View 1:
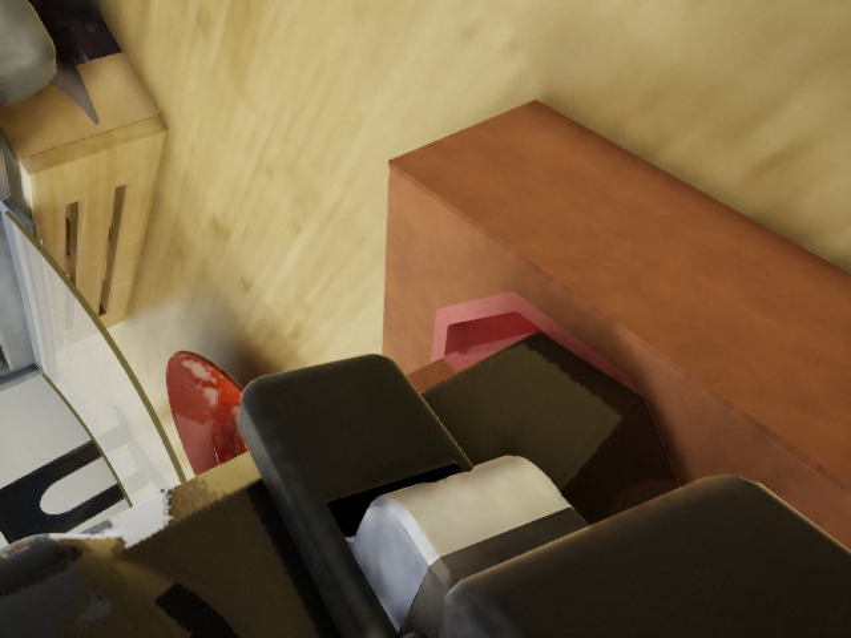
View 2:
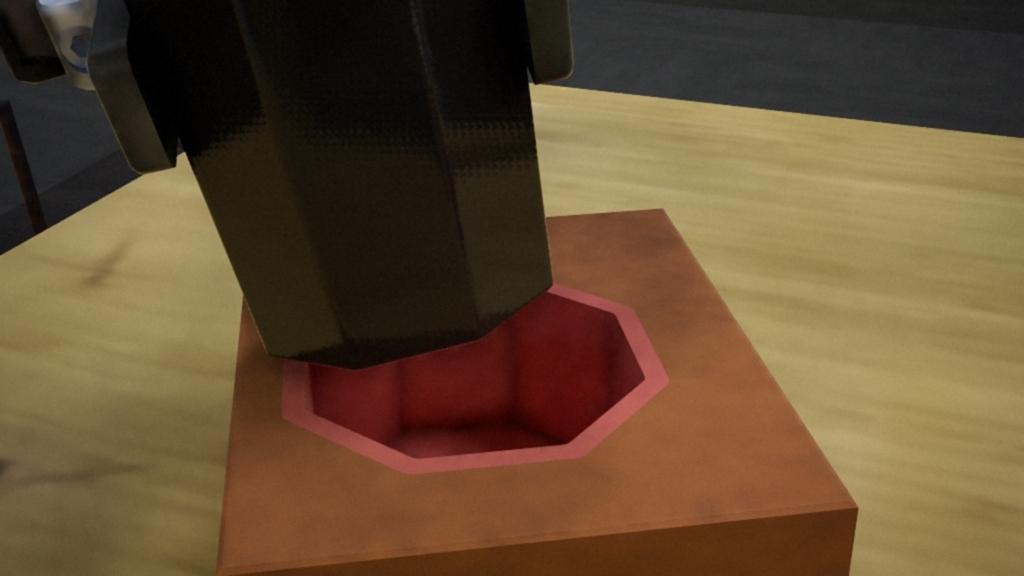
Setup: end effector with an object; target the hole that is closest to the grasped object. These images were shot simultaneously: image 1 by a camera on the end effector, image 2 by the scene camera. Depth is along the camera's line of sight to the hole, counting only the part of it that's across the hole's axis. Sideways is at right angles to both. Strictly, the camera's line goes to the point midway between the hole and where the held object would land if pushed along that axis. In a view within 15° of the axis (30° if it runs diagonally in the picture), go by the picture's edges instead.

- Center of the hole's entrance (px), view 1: (537, 444)
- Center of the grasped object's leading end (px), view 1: (549, 462)
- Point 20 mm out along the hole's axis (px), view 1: (467, 497)
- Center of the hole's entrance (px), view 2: (470, 358)
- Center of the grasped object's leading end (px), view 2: (409, 302)
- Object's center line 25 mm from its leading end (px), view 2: (375, 170)
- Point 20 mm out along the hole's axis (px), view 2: (466, 257)
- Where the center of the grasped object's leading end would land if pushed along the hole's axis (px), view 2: (411, 341)
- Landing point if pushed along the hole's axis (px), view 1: (577, 440)
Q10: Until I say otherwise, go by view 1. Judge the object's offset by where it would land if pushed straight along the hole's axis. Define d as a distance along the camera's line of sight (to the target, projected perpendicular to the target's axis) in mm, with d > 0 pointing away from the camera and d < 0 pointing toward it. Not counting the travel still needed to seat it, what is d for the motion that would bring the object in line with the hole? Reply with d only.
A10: 12
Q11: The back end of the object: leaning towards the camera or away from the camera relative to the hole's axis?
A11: Towards
